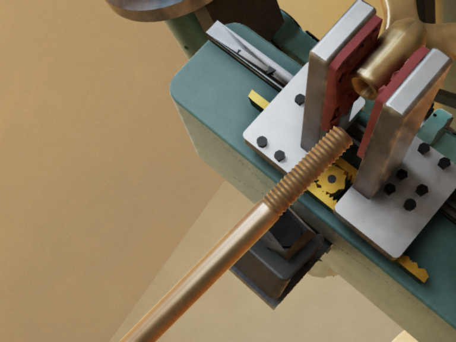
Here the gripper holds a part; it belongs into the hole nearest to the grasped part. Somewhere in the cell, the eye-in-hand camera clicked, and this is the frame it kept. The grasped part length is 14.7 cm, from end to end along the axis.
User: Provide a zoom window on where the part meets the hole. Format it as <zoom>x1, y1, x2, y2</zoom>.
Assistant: <zoom>236, 0, 456, 220</zoom>
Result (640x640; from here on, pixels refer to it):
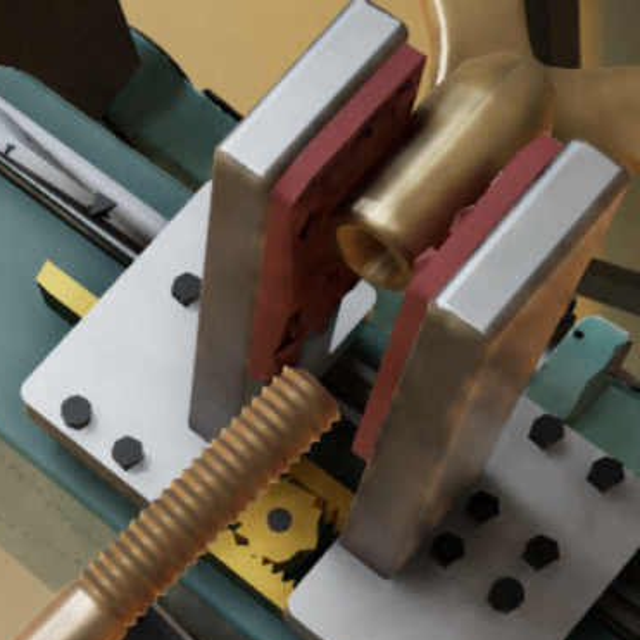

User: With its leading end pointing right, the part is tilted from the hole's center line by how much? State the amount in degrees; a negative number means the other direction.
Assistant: 3.5

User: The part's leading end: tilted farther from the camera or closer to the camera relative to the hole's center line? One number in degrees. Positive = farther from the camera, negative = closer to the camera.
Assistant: -12.9

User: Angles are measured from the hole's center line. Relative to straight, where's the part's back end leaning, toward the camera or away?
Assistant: It's leaning away from the camera.

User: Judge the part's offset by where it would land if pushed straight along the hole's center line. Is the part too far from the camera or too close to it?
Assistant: Too far from the camera, by 3 mm.

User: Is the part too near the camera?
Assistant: No
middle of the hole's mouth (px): (368, 254)
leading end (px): (318, 386)
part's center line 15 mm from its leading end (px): (190, 514)
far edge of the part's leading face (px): (315, 389)
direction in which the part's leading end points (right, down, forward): [0.70, -0.71, -0.08]
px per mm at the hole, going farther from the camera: 5.2
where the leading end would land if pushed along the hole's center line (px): (397, 296)
